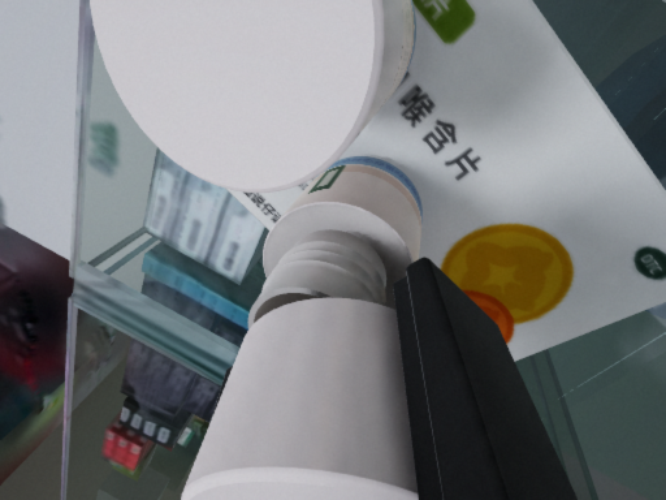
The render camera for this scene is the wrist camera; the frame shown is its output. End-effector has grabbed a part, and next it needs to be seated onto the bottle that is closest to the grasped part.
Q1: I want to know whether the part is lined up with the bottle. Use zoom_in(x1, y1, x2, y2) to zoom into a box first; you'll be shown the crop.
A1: zoom_in(110, 120, 490, 500)
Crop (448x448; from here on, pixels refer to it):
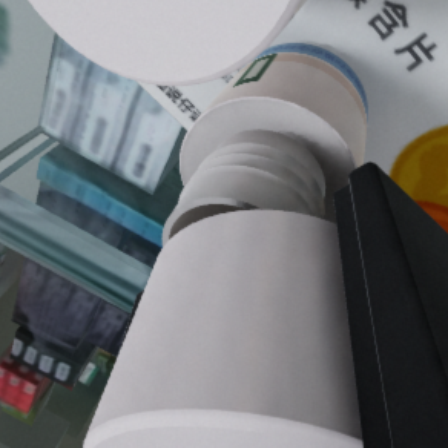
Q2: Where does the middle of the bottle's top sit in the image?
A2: x=232, y=259
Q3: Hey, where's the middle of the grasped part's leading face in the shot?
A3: x=275, y=297
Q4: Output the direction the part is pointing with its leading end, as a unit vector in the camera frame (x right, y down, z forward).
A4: [0.12, -0.60, 0.79]
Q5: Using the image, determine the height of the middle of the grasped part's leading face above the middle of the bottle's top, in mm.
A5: 3.8 mm
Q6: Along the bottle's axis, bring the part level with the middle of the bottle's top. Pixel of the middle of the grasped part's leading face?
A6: x=280, y=280
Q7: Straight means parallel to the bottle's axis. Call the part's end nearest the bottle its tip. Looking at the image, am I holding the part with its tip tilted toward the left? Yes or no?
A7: Yes
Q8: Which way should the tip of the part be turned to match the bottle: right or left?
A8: Right
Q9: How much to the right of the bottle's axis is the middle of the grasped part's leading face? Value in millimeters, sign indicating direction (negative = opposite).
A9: 9.0
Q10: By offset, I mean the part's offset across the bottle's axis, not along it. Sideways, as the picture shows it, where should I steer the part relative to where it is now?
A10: Further left
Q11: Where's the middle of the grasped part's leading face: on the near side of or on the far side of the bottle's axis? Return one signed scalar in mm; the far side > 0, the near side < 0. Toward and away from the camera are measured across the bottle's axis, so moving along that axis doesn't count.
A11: 0.5
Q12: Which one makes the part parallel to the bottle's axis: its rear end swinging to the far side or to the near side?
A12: near side
